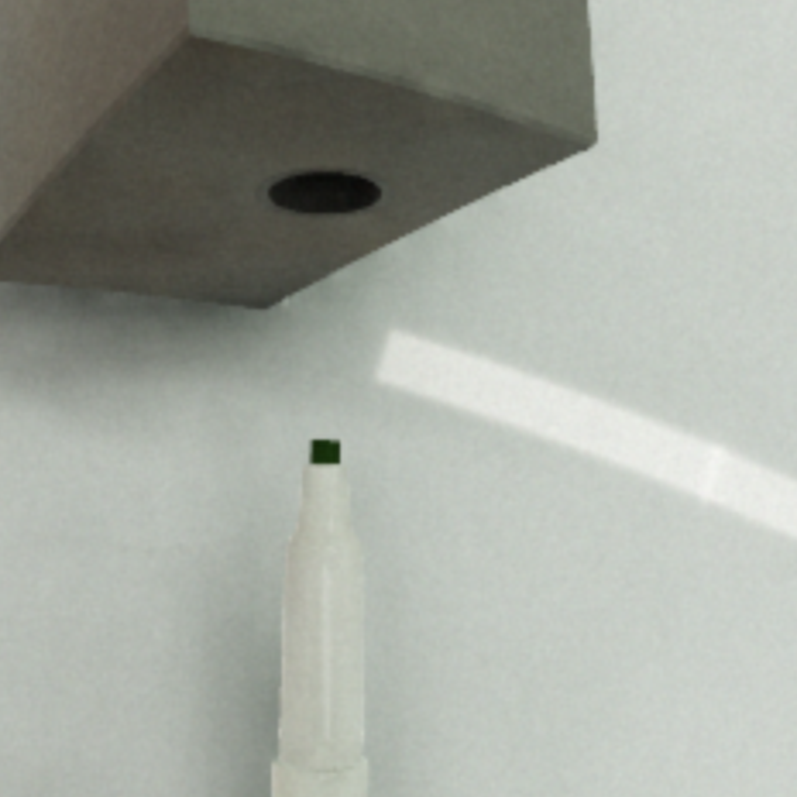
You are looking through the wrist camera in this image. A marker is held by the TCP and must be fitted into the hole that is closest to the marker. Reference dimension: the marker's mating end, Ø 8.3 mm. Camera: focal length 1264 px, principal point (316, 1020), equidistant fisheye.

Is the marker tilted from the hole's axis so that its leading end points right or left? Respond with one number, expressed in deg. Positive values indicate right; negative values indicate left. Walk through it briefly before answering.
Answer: Leading end at (325, 440)
30 mm back along its center line: (321, 734)
If it were straight, that would be at (326, 741)
The difference has a component of 5.8 px left
At about 10.03 px/mm, that's 5.8 / 10.03 = 0.6 mm
Its back end leans asin(0.6 / 30) = 1° that way, so its leading end points right
Final answer: 1

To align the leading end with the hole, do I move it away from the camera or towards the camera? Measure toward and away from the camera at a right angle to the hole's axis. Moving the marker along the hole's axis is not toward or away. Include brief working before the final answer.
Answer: Leading end at (325, 440), hole at (324, 194)
Gap along the axis ≈ 24.0 mm
Pushed straight in, it lands at (324, 217)
Its miss has a component of 23.4 px away from the camera
Scale that way ≈ 3.7 px/mm
Offset = 23.4 / 3.7 = 6.3 mm
Final answer: Towards

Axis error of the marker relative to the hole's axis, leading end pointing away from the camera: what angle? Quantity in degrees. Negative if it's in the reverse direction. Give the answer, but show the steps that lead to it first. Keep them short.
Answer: If it were straight, the marker would be seen about 78° from end-on
It's seen about 89° from end-on
Its back end leans 89 - 78 = 11° away from the camera, so its leading end points towards the camera
Final answer: -11

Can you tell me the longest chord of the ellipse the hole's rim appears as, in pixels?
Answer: 113

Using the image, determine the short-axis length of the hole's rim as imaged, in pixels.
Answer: 41

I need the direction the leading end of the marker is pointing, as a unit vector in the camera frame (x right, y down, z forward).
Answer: [0.01, -0.91, -0.43]

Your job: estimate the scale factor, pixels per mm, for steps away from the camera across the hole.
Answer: 3.9

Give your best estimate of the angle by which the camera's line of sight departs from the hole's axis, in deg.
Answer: 67
